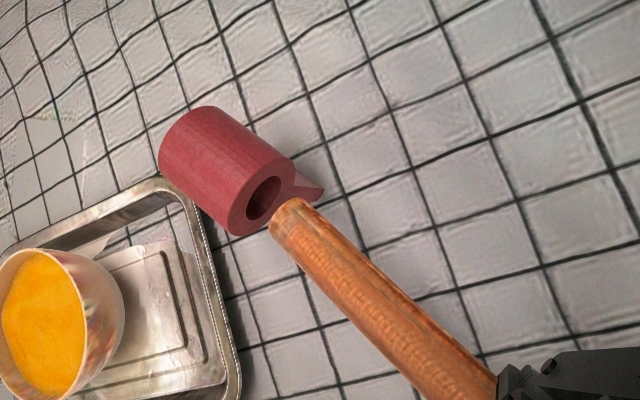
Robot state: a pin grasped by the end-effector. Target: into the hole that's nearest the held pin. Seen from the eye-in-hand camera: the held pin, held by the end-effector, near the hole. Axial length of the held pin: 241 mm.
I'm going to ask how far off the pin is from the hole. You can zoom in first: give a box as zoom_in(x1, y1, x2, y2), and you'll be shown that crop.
zoom_in(220, 120, 480, 380)
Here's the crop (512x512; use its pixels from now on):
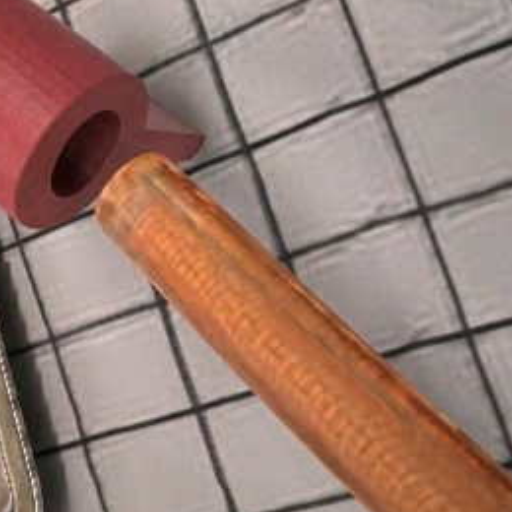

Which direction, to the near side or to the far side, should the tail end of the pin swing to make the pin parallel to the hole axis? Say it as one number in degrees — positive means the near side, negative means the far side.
-5

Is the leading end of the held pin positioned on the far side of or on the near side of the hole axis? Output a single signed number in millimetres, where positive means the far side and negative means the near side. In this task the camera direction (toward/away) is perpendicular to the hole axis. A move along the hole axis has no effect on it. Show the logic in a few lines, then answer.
Leading end at [128, 188], hole at [86, 154]
Gap along the axis ≈ 15.5 mm
Pushed straight in, it lands at [85, 155]
Its miss has a component of 0.0 px to the far side
Scale that way ≈ 1.7 px/mm
Offset = 0.0 / 1.7 = 0.0 mm
=> 0.0

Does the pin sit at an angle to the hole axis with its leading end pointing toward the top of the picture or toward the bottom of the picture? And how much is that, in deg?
up, 5°

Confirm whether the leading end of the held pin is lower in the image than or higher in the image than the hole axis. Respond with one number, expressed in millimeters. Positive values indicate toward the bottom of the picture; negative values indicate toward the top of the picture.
0.1
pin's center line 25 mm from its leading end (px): [194, 252]
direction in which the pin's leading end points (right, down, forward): [-0.67, -0.60, 0.44]
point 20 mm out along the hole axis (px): [141, 198]
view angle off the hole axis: 64°
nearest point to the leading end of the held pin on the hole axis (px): [129, 188]
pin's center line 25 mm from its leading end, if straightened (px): [202, 246]
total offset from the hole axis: 0.1 mm
